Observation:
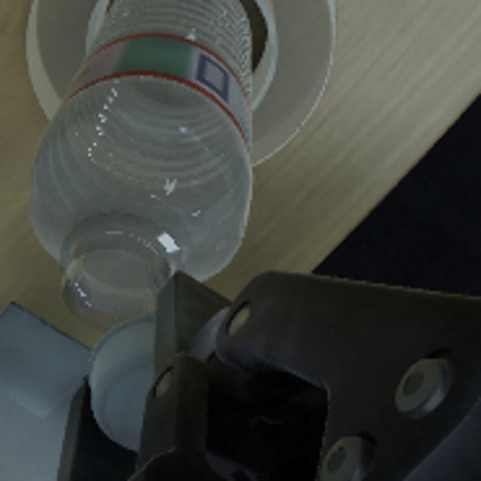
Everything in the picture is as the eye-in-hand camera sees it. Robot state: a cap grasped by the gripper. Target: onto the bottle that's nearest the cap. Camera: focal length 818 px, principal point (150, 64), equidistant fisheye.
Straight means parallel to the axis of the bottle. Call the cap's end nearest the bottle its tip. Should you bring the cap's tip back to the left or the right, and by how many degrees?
The right, 7°

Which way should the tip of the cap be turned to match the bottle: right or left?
Right
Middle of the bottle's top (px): (114, 294)
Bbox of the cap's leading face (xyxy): [88, 312, 230, 424]
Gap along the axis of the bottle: 27 mm
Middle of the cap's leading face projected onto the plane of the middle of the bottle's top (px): (171, 293)
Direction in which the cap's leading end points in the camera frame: [-0.03, -0.25, 0.97]

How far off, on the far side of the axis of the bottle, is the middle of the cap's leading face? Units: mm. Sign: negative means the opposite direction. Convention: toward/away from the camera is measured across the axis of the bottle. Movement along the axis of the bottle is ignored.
-3

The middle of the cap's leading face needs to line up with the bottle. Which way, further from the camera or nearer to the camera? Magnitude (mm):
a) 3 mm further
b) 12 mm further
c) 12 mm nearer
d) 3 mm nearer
a

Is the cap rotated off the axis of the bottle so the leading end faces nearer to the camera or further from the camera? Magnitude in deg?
Further, 8°

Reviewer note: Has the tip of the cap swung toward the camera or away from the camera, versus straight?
The tip has swung 8° away from the camera.
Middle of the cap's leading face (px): (159, 371)
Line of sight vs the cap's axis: 36°
